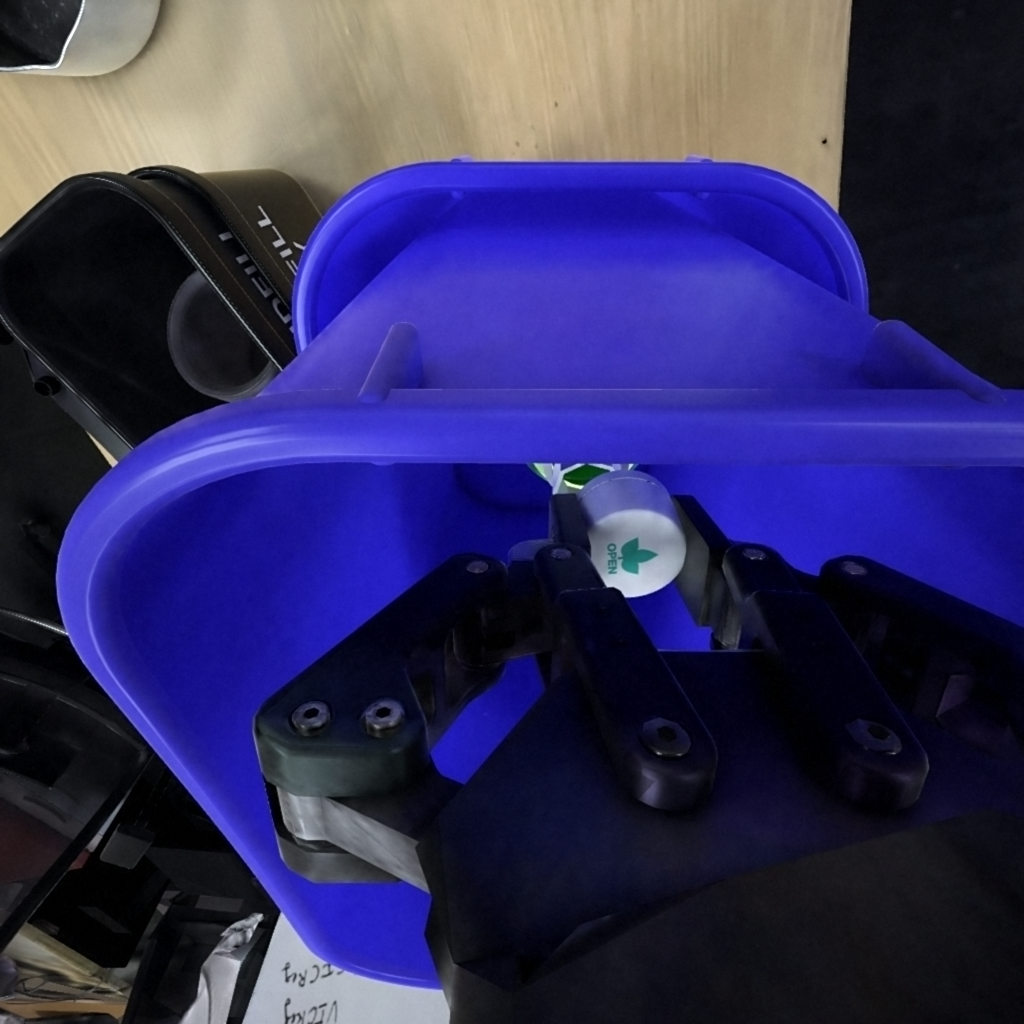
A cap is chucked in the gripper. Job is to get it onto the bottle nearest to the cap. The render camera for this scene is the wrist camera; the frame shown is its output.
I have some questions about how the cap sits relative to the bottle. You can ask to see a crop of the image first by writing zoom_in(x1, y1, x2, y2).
zoom_in(460, 350, 730, 620)
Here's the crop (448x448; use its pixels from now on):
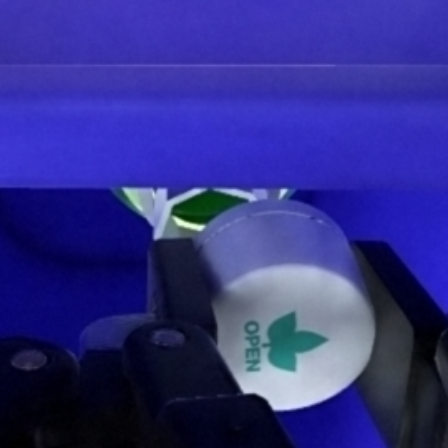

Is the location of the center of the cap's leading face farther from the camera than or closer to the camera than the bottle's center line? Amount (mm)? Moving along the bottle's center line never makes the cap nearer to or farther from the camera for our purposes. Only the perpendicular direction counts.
closer, 10 mm

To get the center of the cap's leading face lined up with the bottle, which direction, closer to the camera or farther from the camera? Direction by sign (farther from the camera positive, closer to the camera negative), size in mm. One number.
10

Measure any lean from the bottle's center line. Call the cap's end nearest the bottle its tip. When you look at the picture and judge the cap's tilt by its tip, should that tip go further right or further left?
The tip should go further right.

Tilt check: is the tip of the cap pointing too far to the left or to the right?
left

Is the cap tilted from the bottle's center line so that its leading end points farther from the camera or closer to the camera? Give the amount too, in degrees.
0°

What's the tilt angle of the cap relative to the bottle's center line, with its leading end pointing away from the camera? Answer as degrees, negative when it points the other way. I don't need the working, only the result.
0

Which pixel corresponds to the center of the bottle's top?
(212, 233)

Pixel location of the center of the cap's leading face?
(266, 270)

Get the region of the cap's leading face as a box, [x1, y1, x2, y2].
[183, 198, 351, 336]

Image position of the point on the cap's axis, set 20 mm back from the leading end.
(284, 340)

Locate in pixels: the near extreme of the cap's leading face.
(259, 198)

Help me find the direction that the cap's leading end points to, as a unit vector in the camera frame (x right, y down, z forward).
[0.02, -0.56, 0.83]

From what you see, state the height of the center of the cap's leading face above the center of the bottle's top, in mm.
29 mm

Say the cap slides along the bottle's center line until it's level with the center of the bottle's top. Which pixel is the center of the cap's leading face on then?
(254, 189)

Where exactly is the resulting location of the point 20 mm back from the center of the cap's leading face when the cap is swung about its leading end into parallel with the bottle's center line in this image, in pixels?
(277, 342)
